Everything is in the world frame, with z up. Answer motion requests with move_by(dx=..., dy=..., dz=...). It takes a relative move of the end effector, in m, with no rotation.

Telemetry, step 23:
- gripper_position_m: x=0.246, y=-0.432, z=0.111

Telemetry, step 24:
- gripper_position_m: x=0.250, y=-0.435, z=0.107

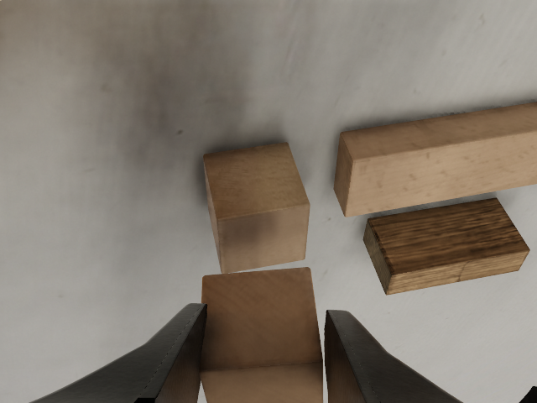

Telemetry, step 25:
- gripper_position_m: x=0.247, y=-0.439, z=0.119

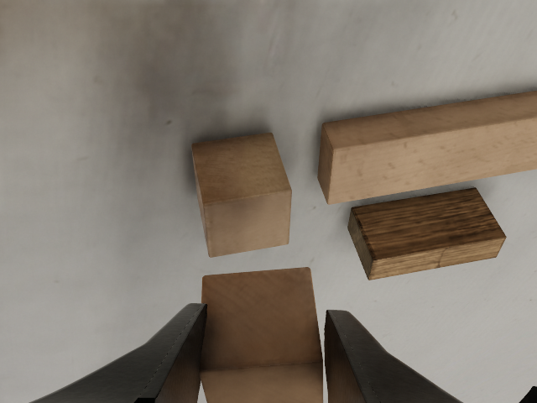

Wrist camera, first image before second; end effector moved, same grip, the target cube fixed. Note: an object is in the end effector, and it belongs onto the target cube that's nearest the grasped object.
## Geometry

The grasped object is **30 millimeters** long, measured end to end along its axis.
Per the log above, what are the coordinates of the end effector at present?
x=0.247, y=-0.439, z=0.119
